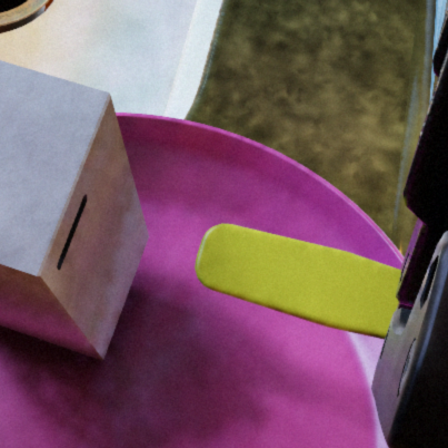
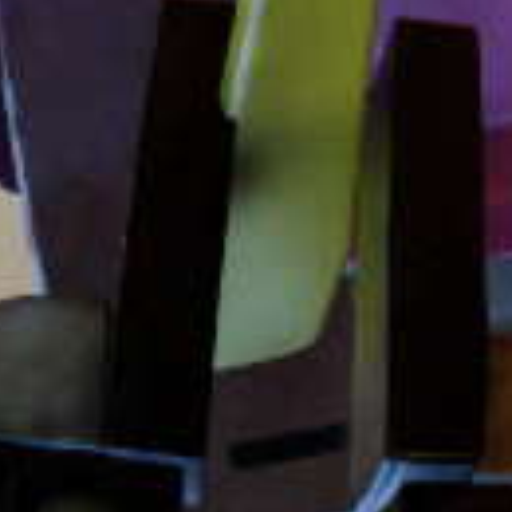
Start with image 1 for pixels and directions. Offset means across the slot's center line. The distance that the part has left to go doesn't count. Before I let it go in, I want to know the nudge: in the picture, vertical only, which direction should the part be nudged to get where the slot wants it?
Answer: Down

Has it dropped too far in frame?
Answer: No

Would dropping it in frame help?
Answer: Yes

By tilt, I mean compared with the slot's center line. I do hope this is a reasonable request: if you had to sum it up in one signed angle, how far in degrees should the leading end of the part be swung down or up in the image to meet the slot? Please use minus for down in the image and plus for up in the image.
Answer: +2°

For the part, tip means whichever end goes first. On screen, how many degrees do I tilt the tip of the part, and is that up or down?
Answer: 2°, up

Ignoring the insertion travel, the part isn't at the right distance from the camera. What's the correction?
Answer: Bring it closer to the camera.
